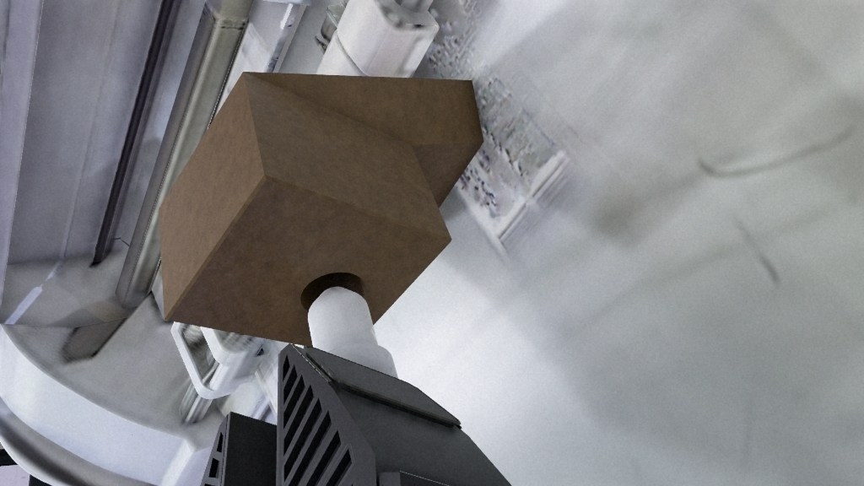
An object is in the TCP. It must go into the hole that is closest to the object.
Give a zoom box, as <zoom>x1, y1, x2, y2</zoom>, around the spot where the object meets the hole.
<zoom>230, 190, 400, 360</zoom>
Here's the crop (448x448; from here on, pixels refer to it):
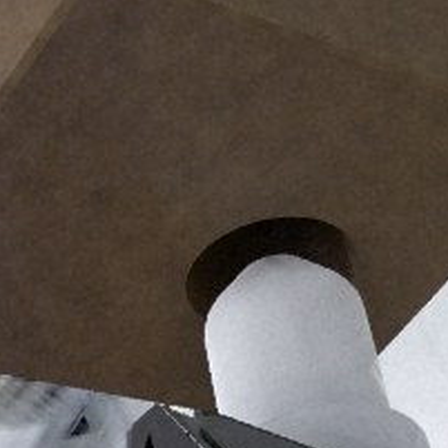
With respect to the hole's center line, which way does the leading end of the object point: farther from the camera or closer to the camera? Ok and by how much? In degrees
farther, 1 degree
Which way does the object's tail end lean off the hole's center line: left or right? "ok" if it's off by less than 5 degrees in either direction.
ok
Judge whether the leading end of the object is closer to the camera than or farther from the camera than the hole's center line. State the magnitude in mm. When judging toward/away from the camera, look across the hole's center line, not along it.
closer, 6.6 mm
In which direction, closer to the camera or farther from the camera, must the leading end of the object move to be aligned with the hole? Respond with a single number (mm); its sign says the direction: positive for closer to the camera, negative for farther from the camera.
-6.6
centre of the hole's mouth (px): x=272, y=274
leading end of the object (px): x=274, y=276
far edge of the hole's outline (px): x=285, y=325
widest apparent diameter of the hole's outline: 175 px
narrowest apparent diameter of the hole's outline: 107 px
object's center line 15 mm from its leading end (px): x=304, y=409
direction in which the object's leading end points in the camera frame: [-0.26, -0.70, 0.66]
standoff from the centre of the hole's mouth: 5.5 mm
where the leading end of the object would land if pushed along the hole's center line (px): x=262, y=230
